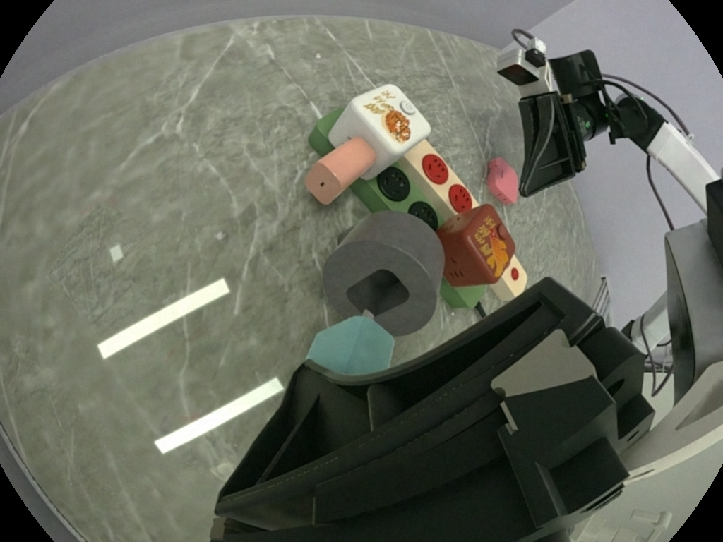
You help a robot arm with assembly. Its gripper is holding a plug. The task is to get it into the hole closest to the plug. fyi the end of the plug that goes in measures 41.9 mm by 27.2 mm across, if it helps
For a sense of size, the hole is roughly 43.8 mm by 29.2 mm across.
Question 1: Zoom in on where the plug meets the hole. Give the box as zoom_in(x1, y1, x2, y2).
zoom_in(270, 170, 510, 410)
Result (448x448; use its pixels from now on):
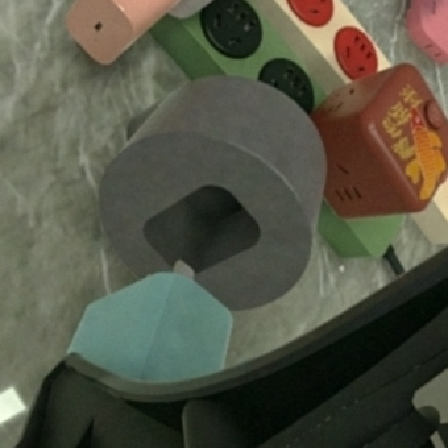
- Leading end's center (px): (170, 272)
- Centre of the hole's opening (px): (199, 233)
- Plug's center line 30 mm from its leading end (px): (142, 358)
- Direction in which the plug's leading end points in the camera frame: [0.24, -0.64, 0.73]
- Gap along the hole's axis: 36.6 mm
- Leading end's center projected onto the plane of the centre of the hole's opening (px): (206, 202)

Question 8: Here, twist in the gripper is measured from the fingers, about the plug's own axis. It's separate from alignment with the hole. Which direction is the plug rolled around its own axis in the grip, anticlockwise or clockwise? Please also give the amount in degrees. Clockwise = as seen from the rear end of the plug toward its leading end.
Clockwise, 0.1°

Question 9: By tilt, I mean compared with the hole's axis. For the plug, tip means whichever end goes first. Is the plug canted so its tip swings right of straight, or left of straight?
Left

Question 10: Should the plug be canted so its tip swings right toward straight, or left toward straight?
Right

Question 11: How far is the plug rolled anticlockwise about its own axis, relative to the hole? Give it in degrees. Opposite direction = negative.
-1.2

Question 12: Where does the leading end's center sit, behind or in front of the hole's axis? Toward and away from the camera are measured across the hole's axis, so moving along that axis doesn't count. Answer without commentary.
In front

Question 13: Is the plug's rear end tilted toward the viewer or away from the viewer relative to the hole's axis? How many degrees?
Away, 4.5°
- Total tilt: 8.5°
